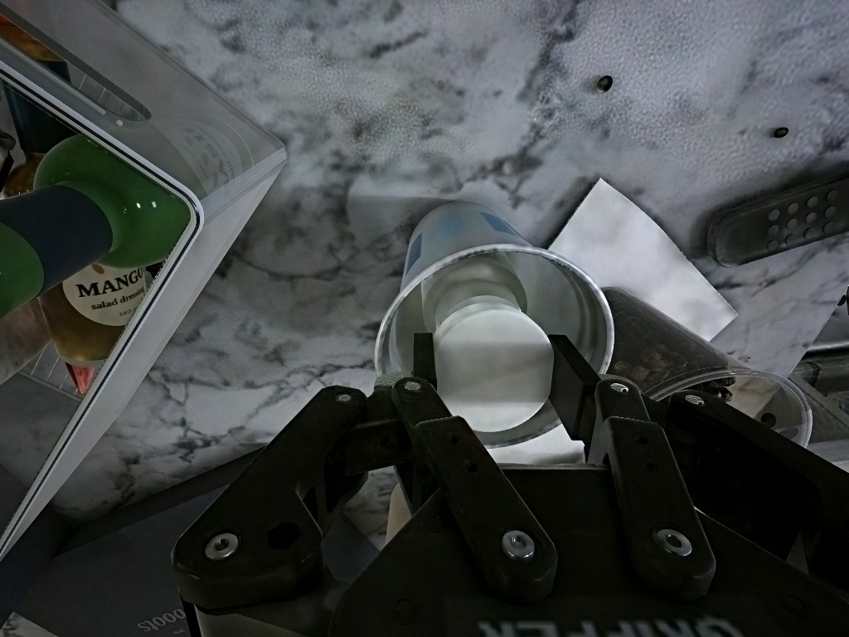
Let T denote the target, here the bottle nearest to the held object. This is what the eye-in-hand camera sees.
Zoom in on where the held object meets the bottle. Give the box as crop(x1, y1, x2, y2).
crop(370, 190, 650, 470)
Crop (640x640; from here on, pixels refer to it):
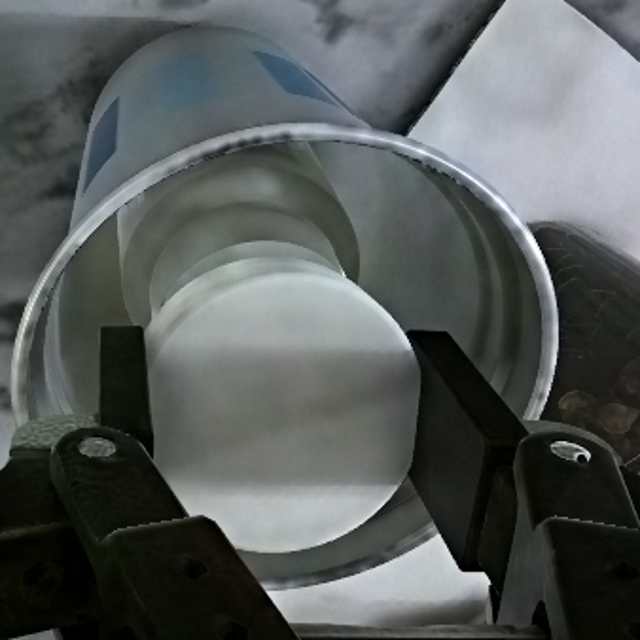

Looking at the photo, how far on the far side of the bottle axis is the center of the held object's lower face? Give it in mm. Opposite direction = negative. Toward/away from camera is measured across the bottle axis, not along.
-7

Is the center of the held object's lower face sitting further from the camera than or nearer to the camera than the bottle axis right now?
Nearer

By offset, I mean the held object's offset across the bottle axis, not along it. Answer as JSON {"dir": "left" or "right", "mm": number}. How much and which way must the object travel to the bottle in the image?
{"dir": "right", "mm": 1}

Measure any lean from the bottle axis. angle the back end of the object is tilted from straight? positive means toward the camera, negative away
+16°

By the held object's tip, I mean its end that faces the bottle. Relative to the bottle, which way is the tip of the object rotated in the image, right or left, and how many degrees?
Left, 6 degrees

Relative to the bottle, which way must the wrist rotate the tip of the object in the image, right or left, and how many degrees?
Right, 6 degrees

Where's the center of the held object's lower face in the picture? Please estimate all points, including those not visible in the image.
(265,392)

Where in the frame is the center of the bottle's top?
(256,332)

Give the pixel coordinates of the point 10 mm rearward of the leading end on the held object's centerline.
(277,411)

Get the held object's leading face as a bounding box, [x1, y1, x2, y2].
[127, 256, 402, 520]

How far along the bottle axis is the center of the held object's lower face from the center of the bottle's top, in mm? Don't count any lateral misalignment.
30 mm

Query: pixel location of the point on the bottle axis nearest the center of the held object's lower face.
(283,423)

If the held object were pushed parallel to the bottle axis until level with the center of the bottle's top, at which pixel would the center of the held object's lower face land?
(241,303)
